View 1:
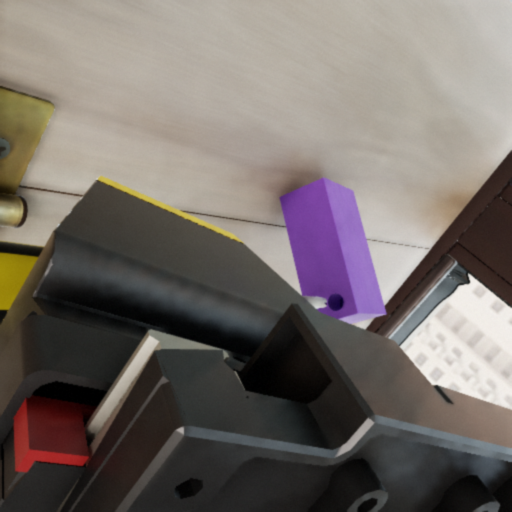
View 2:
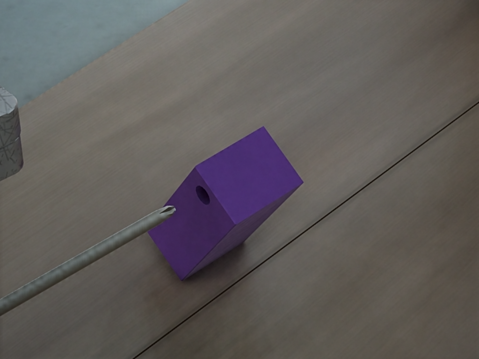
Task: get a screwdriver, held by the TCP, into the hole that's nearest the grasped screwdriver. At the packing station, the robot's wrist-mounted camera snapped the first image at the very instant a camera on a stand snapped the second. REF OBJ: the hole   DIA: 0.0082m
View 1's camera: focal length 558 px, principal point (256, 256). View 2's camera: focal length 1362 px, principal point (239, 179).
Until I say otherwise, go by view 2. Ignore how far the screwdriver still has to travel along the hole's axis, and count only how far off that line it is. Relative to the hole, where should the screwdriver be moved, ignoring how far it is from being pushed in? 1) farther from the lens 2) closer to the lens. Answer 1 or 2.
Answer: 1
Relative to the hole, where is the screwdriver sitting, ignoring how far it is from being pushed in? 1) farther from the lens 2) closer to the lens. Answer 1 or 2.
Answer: 2
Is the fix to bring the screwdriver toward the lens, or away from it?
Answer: Away from the lens, 0.9 mm.
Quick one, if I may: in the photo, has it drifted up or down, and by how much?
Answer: Up, 1.4 mm
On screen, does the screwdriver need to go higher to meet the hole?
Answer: No
